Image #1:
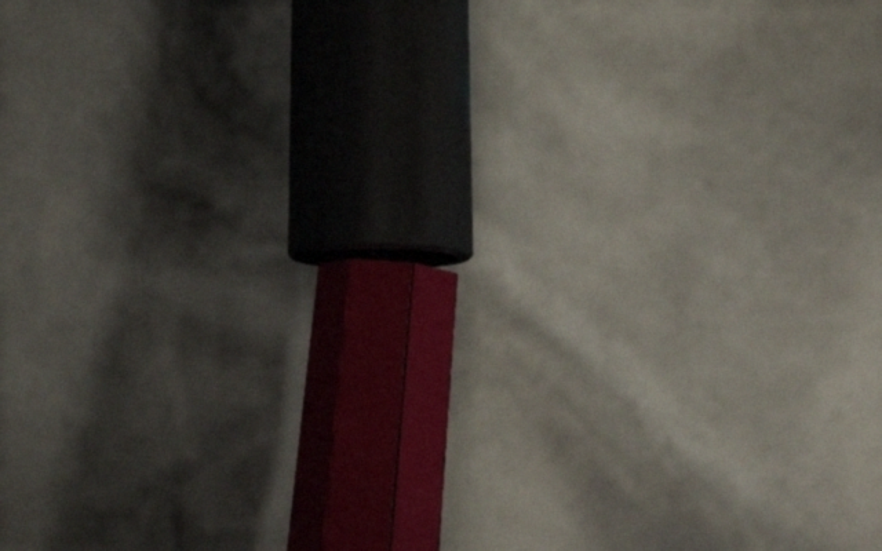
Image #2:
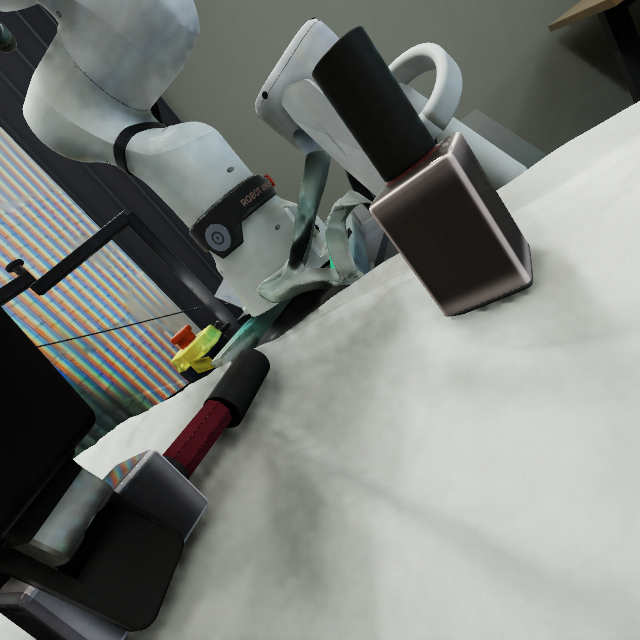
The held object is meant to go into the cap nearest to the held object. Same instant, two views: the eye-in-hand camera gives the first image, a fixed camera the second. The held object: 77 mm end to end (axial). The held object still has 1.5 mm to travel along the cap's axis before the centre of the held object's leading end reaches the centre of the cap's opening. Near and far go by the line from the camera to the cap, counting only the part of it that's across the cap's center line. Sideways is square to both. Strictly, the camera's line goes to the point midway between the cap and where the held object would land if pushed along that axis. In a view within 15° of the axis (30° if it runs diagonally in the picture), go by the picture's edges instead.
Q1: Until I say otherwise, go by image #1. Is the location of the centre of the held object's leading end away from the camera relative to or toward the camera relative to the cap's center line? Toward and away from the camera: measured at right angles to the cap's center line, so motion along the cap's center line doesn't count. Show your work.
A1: Image #1: leading end at [391, 273], cap at [382, 259]
Image #2: leading end at [217, 411], cap at [222, 413]
Let g be the gap along the axis, d the offset away from image #1's camera, and s the offset to the right in image #1
s ≈ 0.8 mm
In image #1 it looks 1.3 mm out along the axis: 0.99 g + 0.13 d = 1.3
In image #2 it looks -1.7 mm across the axis (right is positive): 0.97 d + 0.24 s = -1.7
Solving: g = 1.6 mm, d = -2.0 mm
=> toward

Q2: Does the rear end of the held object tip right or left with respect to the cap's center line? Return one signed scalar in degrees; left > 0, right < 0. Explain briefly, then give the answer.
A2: Leading end at [391, 273]
20 mm back along its center line: [369, 509]
If it were straight, that would be at [391, 505]
The difference has a component of 21.4 px left
At about 11.93 px/mm, that's 21.4 / 11.93 = 1.8 mm
Its rear end leans asin(1.8 / 20) = 5° that way, so its leading end points right
=> 5
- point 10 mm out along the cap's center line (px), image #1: [382, 368]
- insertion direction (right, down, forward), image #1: [-0.01, -1.00, 0.10]
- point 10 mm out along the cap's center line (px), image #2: [210, 431]
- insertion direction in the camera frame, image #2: [0.22, -0.50, 0.84]
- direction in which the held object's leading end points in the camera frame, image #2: [0.33, -0.50, 0.80]
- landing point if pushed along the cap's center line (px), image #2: [219, 409]
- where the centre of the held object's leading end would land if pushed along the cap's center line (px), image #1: [391, 256]

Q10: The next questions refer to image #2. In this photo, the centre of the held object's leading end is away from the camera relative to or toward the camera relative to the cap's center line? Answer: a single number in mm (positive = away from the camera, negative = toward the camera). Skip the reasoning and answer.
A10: -1.2

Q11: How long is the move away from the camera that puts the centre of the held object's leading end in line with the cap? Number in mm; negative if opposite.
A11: 1.2
